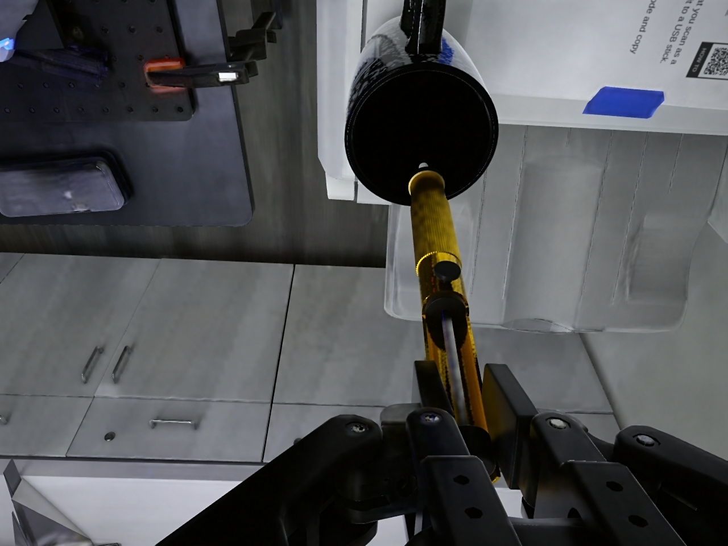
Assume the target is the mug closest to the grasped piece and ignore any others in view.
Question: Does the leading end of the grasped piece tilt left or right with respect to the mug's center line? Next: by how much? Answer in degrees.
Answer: 0 deg
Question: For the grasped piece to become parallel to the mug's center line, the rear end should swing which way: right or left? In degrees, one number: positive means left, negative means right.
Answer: 0
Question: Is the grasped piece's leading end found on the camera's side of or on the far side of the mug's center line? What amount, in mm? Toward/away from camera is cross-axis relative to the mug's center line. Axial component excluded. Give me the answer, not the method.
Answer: Far side, 14 mm
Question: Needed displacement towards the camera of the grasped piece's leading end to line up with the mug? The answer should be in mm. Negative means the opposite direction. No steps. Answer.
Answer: 14
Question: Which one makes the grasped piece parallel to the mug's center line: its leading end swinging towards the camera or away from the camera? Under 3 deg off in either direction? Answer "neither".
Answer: neither
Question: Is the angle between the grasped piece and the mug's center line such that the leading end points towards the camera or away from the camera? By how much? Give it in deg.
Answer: Away, 1 deg
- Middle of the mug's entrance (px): (420, 142)
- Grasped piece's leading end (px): (423, 166)
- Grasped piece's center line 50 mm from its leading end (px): (430, 212)
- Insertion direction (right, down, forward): [0.01, -0.64, 0.76]
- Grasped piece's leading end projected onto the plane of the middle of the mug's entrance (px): (423, 164)
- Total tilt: 1 deg
